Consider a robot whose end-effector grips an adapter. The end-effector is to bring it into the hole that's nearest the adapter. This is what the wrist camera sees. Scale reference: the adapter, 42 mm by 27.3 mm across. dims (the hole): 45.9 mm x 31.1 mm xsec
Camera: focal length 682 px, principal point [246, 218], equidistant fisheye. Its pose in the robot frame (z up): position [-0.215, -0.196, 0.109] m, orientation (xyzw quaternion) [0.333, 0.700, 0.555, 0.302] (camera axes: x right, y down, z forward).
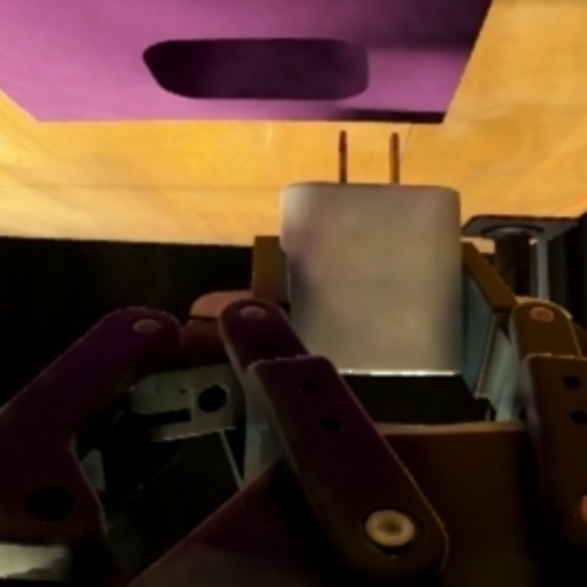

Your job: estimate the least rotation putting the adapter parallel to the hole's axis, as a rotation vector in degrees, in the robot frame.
[1, 1, 0]

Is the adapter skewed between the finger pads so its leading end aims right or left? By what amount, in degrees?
right, 1°
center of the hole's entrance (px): [258, 72]

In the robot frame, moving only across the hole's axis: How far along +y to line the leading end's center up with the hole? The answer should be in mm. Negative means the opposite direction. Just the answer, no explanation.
-38.4
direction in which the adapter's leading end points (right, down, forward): [0.04, -0.98, 0.20]

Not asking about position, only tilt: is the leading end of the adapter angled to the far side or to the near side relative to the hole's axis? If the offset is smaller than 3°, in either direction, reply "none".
none

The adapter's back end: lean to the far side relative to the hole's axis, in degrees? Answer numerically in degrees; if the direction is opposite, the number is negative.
0

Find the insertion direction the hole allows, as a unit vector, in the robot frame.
[0.00, 0.00, -1.00]
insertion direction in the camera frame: [0.05, -0.98, 0.20]
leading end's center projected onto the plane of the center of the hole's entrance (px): [368, 124]

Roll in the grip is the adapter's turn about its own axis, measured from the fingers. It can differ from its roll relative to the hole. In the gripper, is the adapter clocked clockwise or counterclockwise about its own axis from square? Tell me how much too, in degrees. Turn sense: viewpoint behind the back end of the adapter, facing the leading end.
counterclockwise, 3°

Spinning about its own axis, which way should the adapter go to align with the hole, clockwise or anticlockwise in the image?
It should go anticlockwise.

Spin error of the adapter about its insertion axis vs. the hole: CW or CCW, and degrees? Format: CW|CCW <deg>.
CW 5

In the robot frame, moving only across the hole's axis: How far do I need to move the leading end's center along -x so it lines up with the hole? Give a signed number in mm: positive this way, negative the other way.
5.5

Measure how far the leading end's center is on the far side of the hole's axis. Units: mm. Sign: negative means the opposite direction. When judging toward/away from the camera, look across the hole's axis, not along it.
29.8
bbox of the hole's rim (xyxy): [142, 38, 370, 100]
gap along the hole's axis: 2.4 mm
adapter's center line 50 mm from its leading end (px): [367, 339]

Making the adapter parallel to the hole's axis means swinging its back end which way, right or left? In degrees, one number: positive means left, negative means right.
1
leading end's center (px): [368, 133]
